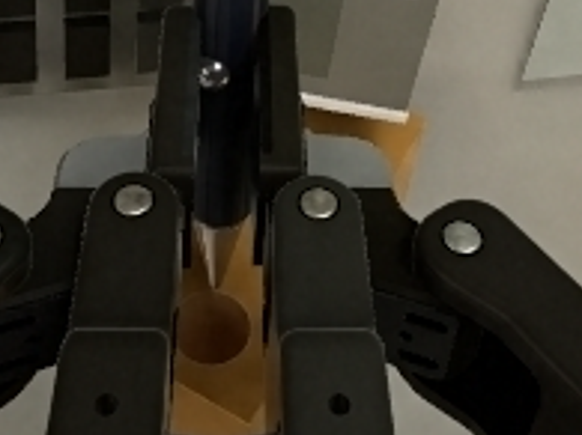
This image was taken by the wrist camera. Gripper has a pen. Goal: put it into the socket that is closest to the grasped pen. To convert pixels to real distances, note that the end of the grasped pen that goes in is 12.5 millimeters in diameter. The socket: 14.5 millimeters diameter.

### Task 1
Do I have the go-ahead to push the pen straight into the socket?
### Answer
Not yet. Swing the pen's tail end 11.3° nearer to the camera, pivoting on its leading end. Move the pen 7.9 mm nearer to the camera. Then push it straight in.
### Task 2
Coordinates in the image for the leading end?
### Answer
[215, 285]
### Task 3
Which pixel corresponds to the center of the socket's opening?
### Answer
[211, 327]
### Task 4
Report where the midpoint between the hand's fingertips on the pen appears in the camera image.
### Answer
[227, 48]
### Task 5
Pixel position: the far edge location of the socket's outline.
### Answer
[214, 292]
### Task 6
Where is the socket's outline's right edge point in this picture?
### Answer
[250, 330]
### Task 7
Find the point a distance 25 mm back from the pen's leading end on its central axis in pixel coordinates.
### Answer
[221, 184]
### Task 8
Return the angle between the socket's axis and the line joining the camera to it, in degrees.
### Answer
30.2
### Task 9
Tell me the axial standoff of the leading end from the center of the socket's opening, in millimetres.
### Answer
1.0
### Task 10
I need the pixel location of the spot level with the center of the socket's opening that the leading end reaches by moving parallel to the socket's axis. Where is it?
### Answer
[215, 288]
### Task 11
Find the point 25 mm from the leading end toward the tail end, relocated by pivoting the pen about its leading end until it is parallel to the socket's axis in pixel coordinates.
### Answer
[223, 205]
